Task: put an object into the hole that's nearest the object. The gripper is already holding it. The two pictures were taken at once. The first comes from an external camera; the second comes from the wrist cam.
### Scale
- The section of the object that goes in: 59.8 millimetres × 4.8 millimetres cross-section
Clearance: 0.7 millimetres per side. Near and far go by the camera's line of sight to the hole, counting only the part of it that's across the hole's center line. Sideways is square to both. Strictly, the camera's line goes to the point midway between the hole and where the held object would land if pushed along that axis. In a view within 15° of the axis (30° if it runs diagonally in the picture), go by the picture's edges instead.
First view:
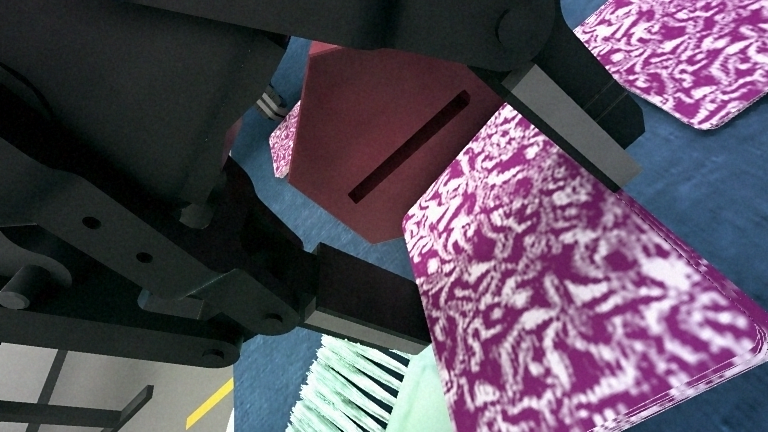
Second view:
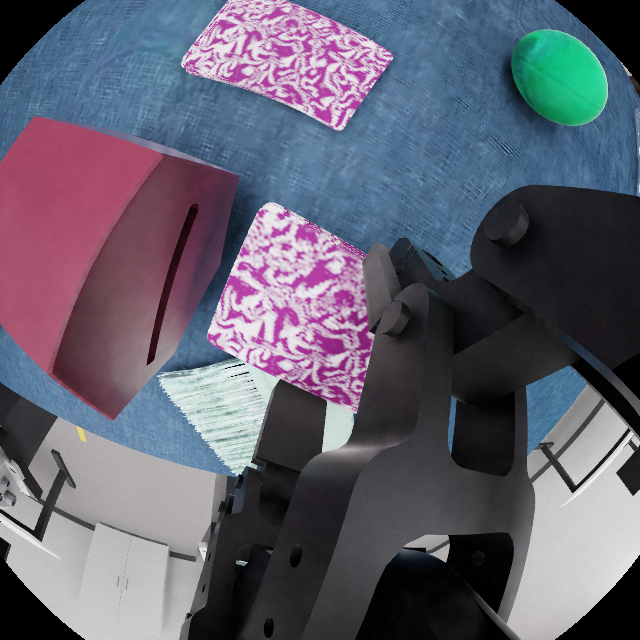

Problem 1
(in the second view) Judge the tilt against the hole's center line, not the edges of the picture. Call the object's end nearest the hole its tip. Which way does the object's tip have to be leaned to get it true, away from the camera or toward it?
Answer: Away
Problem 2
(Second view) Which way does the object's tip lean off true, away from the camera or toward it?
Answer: Toward
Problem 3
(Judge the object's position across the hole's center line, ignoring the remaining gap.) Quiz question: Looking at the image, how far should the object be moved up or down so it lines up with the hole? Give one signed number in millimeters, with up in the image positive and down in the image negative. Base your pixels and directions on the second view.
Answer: -14.1 mm
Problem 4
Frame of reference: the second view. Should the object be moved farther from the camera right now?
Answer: No
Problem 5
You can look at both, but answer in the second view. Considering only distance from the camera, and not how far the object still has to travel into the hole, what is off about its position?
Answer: It is too far from the camera
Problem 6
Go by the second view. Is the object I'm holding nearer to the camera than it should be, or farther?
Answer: It's farther than it should be.
